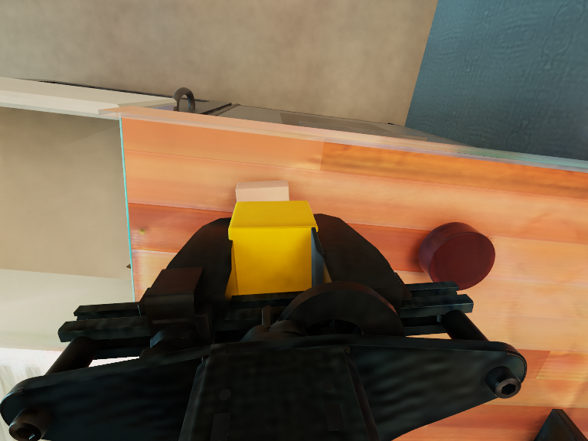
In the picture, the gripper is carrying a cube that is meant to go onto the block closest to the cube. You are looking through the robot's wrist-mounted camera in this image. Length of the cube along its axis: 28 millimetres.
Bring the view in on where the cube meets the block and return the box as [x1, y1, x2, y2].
[170, 130, 350, 310]
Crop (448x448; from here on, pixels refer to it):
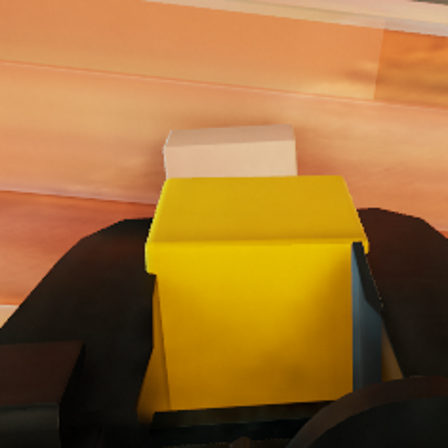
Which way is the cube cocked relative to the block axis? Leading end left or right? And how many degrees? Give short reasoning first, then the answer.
Leading end at [256, 256]
20 mm back along its center line: [258, 313]
If it were straight, that would be at [255, 316]
The difference has a component of 2.4 px right
At about 7.11 px/mm, that's 2.4 / 7.11 = 0.3 mm
Its tail end leans asin(0.3 / 20) = 1° that way, so its leading end points left
So: 1° left
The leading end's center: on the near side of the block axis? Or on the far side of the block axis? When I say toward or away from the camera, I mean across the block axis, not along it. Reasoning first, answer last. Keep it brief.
Leading end at [256, 256], block at [234, 205]
Gap along the axis ≈ 45.4 mm
Pushed straight on, it lands at [257, 169]
Its miss has a component of 37.6 px to the near side
Scale that way ≈ 4.32 px/mm
Offset = 37.6 / 4.32 = 8.7 mm
So: Near side
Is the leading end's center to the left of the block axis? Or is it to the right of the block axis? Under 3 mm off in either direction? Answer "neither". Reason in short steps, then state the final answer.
Leading end at [256, 256], block at [234, 205]
Gap along the axis ≈ 45.4 mm
Pushed straight on, it lands at [257, 169]
Its miss has a component of 21.5 px right
Scale that way ≈ 4.6 px/mm
Offset = 21.5 / 4.6 = 4.7 mm
So: Right
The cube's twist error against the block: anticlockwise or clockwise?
The twist error is clockwise.
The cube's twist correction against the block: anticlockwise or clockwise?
The twist correction is anticlockwise.
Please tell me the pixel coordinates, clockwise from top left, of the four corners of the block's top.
[161, 147], [296, 139], [301, 260], [175, 268]
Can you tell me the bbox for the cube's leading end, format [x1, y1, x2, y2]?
[164, 173, 344, 335]
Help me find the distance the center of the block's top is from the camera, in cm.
17.7 cm
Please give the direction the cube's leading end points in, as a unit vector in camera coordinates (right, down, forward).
[-0.07, -0.36, 0.93]
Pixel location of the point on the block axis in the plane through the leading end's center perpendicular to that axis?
[225, 302]
